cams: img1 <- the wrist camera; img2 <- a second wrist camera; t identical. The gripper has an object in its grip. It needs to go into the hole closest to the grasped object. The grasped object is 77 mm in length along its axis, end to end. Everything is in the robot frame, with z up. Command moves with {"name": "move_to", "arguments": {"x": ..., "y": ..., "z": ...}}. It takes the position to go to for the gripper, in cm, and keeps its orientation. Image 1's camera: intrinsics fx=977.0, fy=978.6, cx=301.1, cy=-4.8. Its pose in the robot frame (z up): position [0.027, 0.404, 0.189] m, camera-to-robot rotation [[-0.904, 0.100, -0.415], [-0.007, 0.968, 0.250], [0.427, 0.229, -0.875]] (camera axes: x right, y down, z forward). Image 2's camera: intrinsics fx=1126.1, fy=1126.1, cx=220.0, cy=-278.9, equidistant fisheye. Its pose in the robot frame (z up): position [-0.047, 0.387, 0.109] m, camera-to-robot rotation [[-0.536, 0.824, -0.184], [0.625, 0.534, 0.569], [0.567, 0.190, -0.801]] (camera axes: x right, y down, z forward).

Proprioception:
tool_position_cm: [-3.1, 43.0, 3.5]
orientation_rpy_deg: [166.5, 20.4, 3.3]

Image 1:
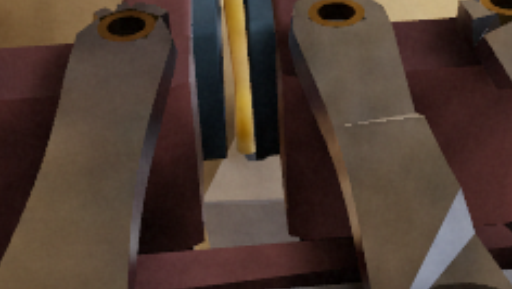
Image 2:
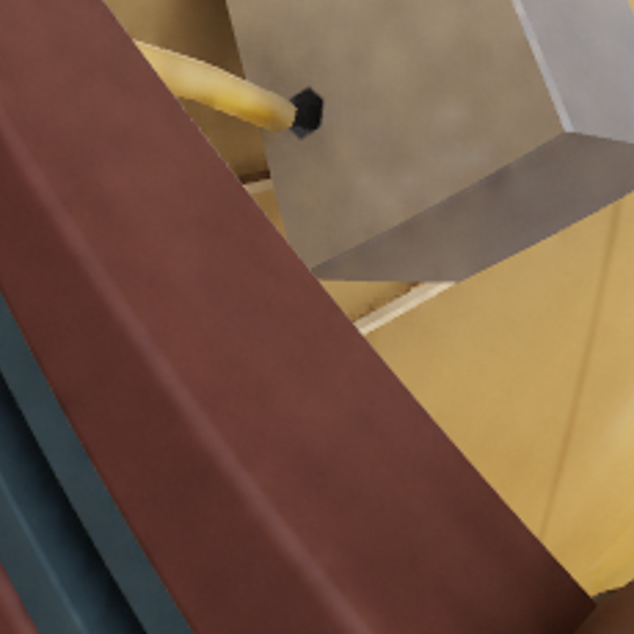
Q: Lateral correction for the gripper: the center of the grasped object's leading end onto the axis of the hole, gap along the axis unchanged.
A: {"name": "move_to", "arguments": {"x": -3.3, "y": 43.0, "z": 3.7}}
